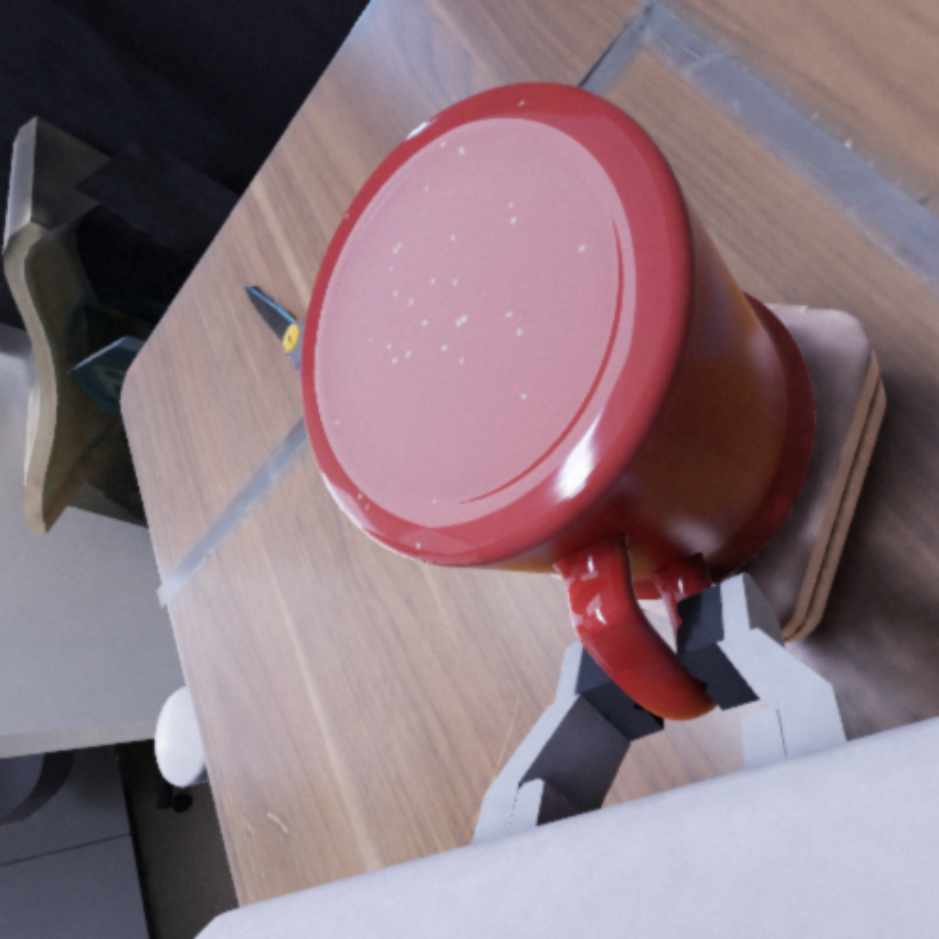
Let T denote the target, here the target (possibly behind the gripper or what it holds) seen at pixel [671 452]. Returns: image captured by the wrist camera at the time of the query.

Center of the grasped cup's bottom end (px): (648, 438)
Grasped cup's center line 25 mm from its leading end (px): (608, 413)
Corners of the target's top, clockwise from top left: (597, 308), (858, 324), (764, 634), (525, 552)
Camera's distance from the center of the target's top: 18.5 cm
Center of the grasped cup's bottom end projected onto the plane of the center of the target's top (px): (670, 453)
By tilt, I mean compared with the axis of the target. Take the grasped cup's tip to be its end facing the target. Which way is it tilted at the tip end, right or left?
left
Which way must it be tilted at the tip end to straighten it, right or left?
right
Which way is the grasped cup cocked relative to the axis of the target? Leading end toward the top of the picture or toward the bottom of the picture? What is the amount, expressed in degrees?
3° up
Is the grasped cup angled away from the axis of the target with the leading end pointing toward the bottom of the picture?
No
